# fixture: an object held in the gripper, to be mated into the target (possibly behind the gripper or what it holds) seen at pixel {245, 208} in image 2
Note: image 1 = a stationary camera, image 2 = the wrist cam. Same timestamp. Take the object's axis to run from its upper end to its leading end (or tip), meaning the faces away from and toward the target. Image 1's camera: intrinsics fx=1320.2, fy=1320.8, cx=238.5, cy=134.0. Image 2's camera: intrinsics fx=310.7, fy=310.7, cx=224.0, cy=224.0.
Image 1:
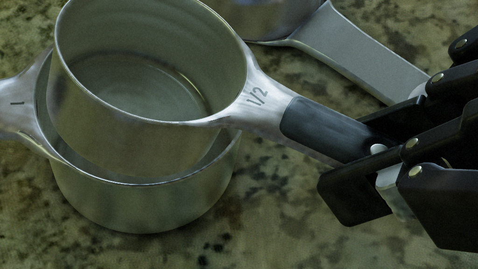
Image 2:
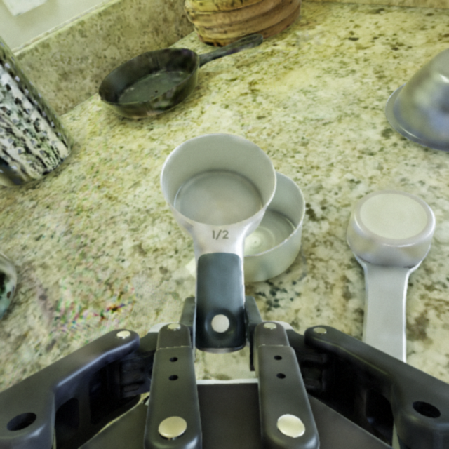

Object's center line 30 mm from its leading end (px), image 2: (218, 180)
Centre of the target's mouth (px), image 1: (141, 93)
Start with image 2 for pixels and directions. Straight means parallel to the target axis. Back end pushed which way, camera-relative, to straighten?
Away from the camera.
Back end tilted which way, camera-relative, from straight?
Toward the camera.
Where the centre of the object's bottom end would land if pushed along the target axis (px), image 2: (222, 215)
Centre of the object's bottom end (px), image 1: (131, 113)
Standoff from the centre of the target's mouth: 11.9 mm
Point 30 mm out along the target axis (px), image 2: (237, 179)
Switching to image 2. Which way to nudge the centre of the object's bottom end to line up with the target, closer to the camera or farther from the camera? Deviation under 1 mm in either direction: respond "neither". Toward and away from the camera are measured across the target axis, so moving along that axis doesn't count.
neither
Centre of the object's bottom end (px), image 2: (218, 205)
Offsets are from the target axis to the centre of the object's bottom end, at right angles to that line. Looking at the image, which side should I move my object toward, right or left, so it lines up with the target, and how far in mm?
Right, 18.4 mm
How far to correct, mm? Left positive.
-18.4 mm
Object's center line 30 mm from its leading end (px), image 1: (150, 58)
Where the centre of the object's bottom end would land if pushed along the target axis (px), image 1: (132, 131)
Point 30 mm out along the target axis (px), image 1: (139, 46)
